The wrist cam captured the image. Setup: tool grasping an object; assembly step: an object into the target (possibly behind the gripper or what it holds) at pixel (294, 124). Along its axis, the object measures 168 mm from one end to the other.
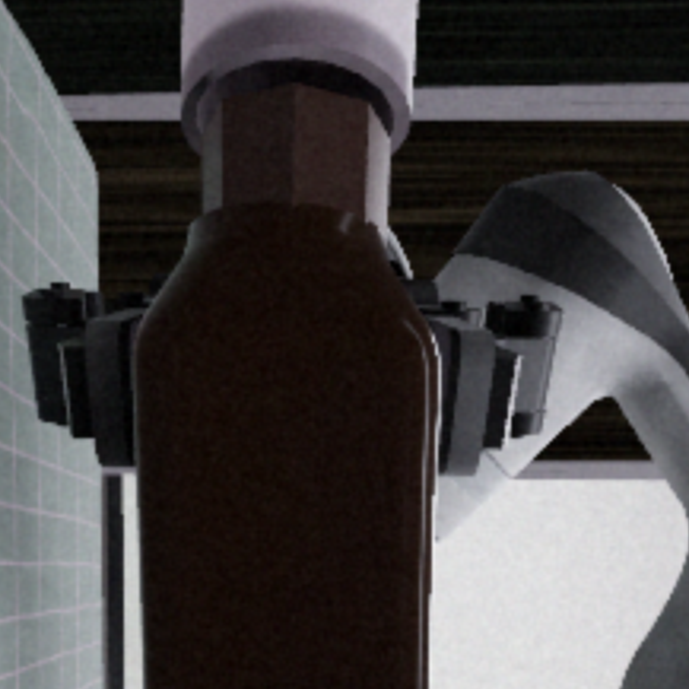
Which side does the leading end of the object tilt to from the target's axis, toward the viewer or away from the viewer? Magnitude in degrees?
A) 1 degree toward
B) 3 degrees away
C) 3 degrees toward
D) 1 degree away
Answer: C
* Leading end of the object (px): [295, 137]
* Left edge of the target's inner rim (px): [195, 121]
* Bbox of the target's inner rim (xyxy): [195, 58, 394, 175]
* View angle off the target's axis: 62 degrees
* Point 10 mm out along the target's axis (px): [293, 191]
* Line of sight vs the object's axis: 65 degrees
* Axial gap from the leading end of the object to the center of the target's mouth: 2.1 mm
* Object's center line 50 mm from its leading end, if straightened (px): [289, 455]
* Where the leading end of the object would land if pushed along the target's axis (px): [296, 123]
